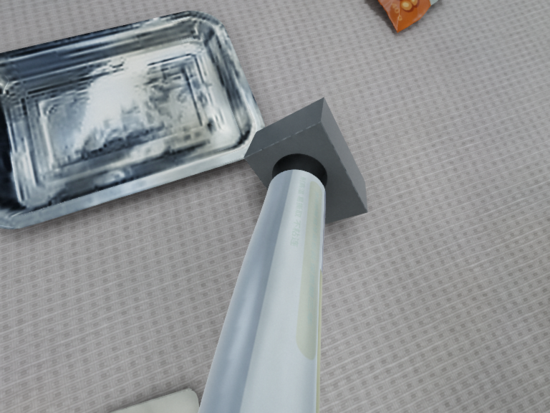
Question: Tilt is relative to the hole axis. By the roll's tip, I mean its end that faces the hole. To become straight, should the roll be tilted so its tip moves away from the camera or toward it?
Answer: It should be tilted so its tip moves toward the camera.
